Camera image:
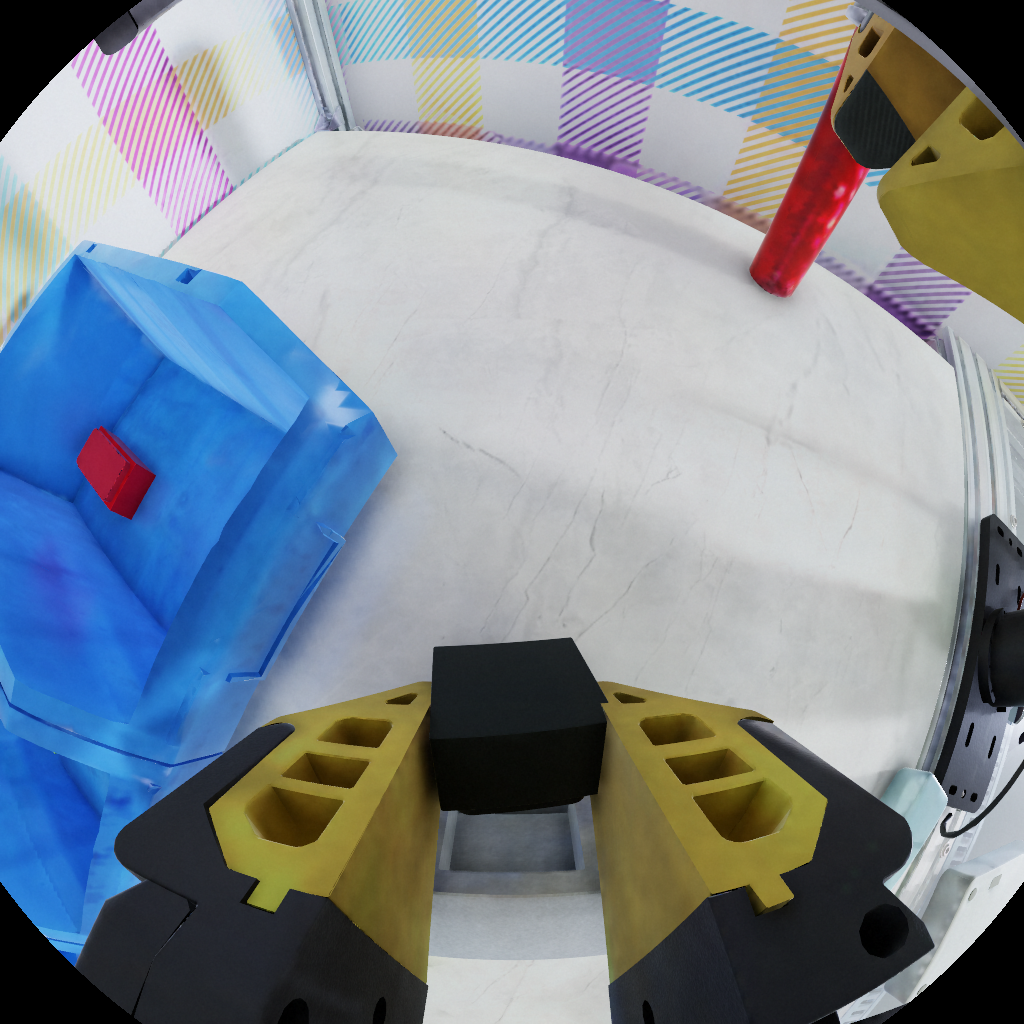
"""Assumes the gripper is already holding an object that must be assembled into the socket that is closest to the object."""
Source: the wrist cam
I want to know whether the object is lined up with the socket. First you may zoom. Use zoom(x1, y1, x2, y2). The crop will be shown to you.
zoom(310, 600, 660, 950)
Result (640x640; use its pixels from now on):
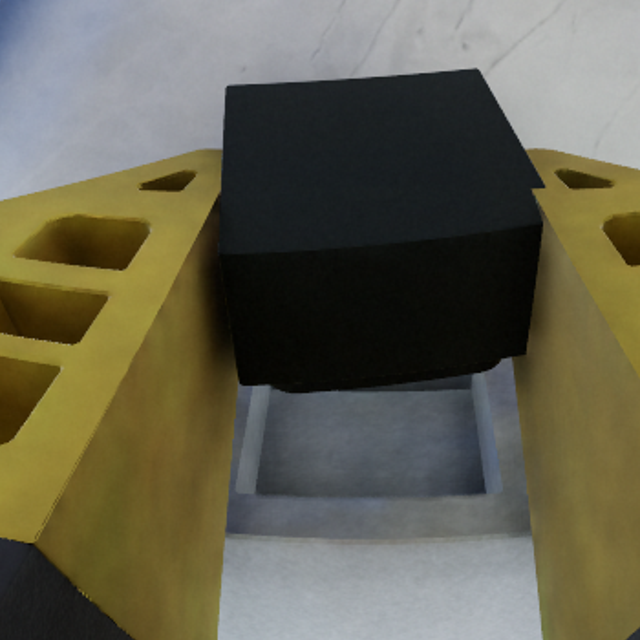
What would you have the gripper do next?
Swing the object's rear end 4° farther from the camera, pivoting on its leading end. Twist it 8° clockwise, as seen from its rear end. Move the object 0.7 mm left and 1.9 mm farther from the camera. Then slide it straight in.
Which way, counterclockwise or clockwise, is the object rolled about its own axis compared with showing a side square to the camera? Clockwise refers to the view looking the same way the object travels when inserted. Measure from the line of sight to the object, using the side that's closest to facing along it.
Counterclockwise
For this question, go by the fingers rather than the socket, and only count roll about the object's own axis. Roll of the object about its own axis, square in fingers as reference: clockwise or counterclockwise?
Counterclockwise
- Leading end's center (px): (373, 306)
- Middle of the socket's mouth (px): (369, 407)
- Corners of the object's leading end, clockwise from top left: (260, 246), (456, 229), (509, 369), (267, 397)
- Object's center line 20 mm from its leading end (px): (372, 180)
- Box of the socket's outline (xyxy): [234, 328, 503, 492]
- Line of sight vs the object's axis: 45°
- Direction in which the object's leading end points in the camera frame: [0.01, 0.98, 0.20]
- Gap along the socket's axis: 21.5 mm
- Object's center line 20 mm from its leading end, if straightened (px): (371, 173)
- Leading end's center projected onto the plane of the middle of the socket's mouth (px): (374, 416)
